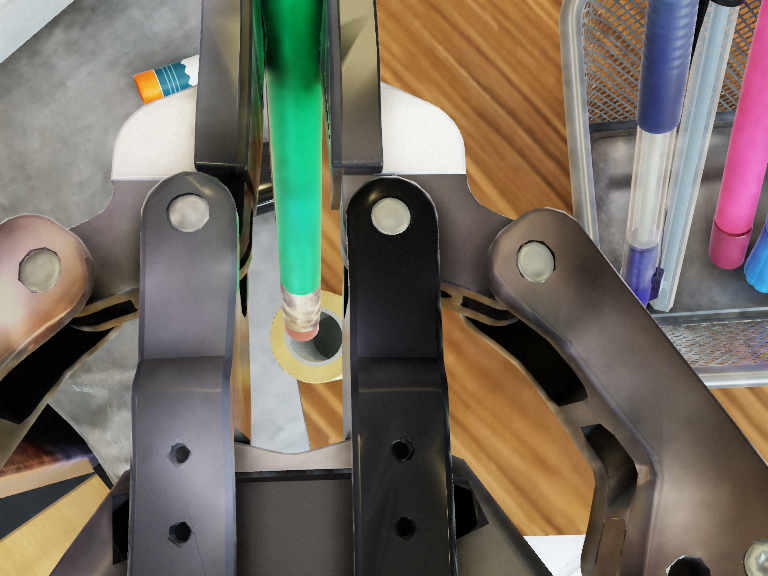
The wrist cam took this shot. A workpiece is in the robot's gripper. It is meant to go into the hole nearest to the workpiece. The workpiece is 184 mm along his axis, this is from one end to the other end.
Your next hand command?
Swing the workpiece's back end 9° left and 26° down in the image, pivoting on its leading end. Then push it straight in.
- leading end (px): [301, 328]
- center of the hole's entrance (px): [315, 336]
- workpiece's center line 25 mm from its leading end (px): [299, 279]
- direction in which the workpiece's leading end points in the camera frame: [-0.06, 0.50, 0.87]
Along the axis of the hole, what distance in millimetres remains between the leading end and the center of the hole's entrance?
Can't tell exactly from nearly end-on: probably 0 to 26 mm. A side view would settle it.
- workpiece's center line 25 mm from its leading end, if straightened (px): [279, 326]
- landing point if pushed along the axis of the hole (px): [317, 330]
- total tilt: 27°
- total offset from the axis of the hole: 1.9 mm
